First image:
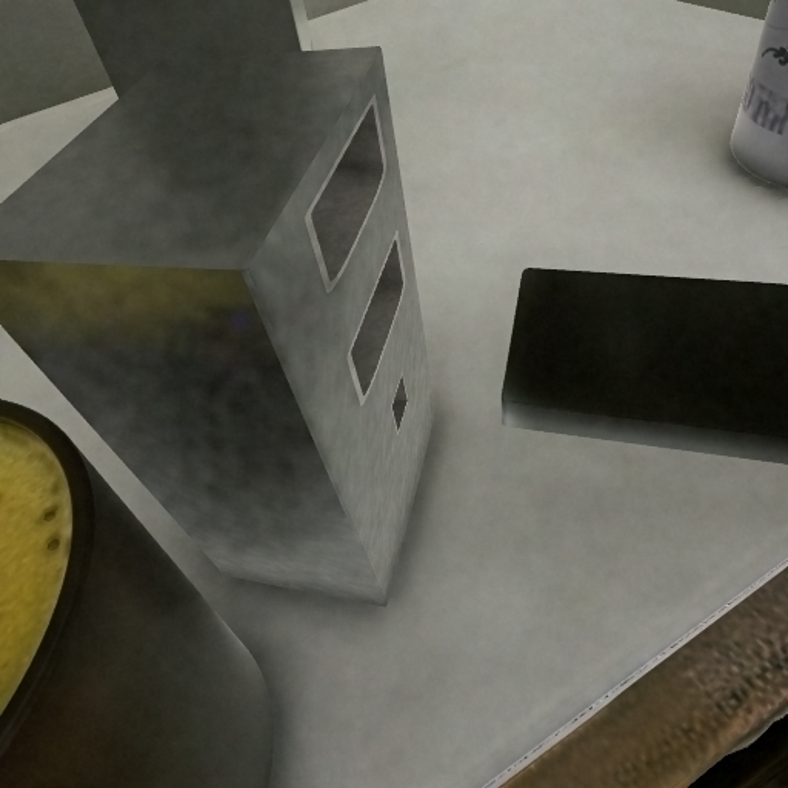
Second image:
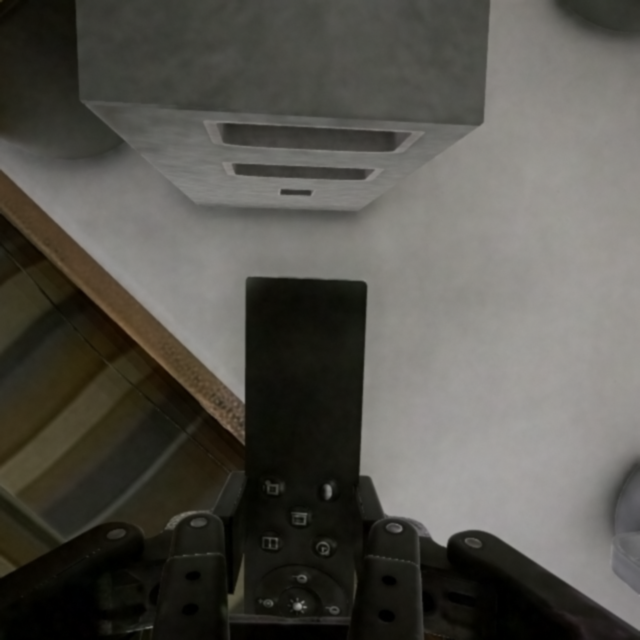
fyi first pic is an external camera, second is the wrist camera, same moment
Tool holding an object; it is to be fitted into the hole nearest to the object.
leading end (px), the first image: (511, 346)
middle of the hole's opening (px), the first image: (380, 316)
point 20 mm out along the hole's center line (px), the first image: (461, 321)
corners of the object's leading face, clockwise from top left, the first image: (522, 266), (520, 302), (500, 429), (500, 401)
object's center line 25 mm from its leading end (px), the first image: (617, 357)
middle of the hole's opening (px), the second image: (302, 172)
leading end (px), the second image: (308, 277)
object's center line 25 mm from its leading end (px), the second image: (306, 351)
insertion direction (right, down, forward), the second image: [0.02, -0.99, -0.11]
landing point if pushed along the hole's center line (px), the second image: (309, 180)
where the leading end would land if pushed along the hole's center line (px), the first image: (390, 338)
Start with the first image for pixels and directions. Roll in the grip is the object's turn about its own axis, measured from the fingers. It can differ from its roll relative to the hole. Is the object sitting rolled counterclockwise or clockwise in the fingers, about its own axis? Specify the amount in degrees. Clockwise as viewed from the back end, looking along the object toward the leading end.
6° counterclockwise
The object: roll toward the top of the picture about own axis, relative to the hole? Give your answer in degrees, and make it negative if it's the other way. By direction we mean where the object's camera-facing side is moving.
-11
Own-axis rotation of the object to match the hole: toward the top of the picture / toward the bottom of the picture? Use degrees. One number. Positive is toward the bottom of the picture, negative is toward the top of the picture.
-11
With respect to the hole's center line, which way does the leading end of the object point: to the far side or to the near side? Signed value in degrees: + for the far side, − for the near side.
-1
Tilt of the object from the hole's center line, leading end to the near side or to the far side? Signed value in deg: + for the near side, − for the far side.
+1
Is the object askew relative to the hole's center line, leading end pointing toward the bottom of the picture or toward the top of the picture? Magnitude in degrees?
2° up
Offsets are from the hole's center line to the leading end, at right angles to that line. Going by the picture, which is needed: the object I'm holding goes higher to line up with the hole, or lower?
higher
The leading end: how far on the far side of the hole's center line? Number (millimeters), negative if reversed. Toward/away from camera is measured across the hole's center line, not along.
+9.6
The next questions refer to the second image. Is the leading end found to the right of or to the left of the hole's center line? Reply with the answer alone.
right
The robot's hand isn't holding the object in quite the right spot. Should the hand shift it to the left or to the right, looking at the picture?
It should shift it to the left.
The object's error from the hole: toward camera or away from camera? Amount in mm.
Away from camera, 10.7 mm.
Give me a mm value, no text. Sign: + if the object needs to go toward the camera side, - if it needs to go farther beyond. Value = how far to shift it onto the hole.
10.7
